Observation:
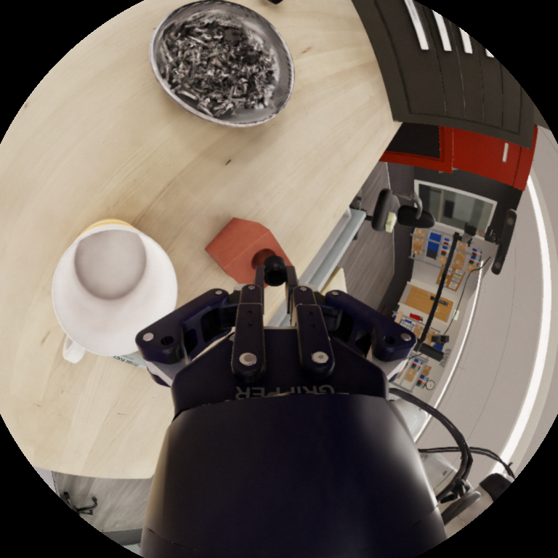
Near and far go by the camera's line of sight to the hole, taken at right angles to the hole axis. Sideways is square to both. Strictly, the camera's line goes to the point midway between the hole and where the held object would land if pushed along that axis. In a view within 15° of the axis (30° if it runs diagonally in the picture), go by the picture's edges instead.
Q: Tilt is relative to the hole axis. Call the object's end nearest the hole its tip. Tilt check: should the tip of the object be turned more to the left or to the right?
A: left

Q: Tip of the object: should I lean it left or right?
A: Left.

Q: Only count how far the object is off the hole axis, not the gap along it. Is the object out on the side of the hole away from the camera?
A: Yes

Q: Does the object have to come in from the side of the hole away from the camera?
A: Yes

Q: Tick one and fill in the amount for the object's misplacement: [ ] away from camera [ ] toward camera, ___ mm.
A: Away from camera, 7.0 mm

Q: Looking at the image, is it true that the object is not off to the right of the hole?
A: No

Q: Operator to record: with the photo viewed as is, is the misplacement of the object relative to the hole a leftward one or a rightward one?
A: Rightward

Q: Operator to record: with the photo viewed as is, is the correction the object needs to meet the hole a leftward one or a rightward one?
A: Leftward
